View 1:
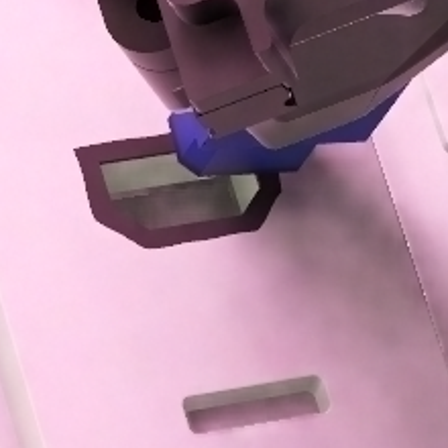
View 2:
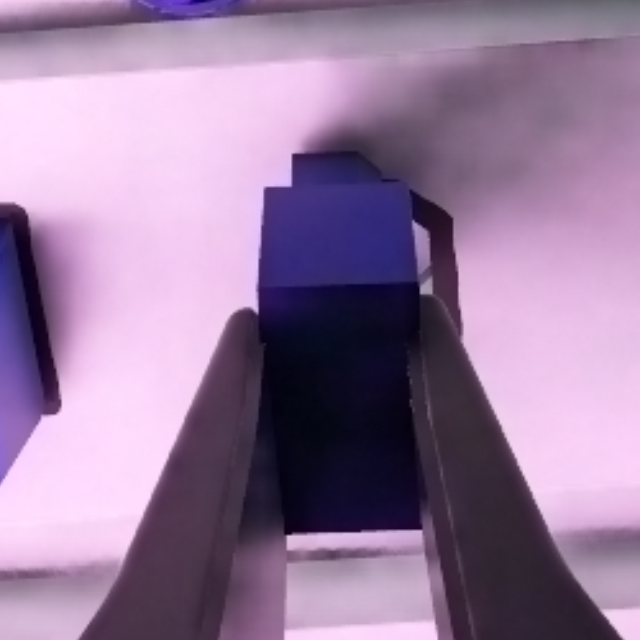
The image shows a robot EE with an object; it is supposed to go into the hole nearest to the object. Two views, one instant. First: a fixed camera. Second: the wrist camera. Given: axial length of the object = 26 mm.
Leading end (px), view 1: (240, 144)
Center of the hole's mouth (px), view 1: (184, 186)
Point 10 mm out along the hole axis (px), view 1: (203, 145)
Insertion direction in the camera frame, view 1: [-0.27, 0.48, 0.83]
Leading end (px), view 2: (339, 236)
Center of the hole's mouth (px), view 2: (380, 286)
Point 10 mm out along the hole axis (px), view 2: (383, 358)
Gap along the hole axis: 2.1 mm
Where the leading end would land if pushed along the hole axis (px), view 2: (339, 222)
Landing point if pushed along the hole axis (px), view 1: (236, 153)
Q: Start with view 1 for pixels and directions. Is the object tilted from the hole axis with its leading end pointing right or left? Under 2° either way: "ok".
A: Left
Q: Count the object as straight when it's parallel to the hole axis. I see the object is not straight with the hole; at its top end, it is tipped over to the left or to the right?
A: It is tipped to the right.
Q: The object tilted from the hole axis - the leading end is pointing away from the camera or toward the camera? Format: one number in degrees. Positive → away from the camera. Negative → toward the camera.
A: -3
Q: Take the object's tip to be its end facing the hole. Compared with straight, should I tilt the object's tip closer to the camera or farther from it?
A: Farther from the camera.
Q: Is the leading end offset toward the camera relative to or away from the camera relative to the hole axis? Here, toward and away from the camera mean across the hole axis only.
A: Away
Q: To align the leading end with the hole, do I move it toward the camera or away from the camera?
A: Toward
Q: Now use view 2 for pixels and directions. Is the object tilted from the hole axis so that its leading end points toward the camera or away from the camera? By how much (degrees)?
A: Away, 7°
